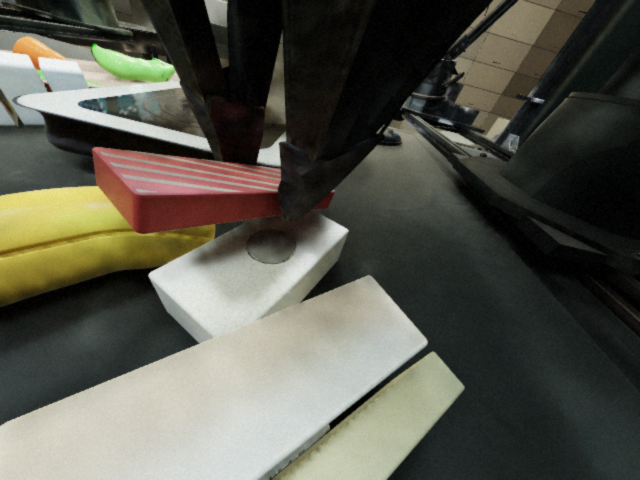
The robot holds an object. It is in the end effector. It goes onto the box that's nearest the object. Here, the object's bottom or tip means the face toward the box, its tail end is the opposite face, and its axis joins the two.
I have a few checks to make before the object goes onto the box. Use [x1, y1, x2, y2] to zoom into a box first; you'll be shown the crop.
[40, 50, 370, 380]
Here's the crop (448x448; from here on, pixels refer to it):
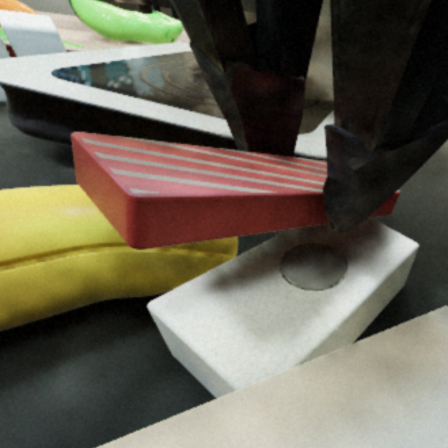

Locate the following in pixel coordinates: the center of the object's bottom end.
[286, 204]

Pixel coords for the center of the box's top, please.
[314, 263]

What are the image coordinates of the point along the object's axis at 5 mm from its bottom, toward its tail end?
[290, 187]

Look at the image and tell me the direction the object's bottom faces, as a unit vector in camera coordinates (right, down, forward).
[-0.36, 0.83, 0.44]

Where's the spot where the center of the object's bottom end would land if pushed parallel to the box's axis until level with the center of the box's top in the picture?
[286, 239]

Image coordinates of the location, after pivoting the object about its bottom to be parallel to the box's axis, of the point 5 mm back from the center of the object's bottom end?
[286, 187]

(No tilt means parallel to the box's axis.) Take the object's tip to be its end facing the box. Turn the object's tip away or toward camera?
away

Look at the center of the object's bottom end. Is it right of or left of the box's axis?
left

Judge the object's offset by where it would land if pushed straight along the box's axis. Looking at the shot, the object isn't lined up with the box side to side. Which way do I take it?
Right

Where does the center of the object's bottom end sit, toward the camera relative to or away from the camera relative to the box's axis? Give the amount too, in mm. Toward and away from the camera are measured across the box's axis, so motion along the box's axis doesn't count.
away, 10 mm

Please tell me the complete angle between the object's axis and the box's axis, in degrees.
16 degrees
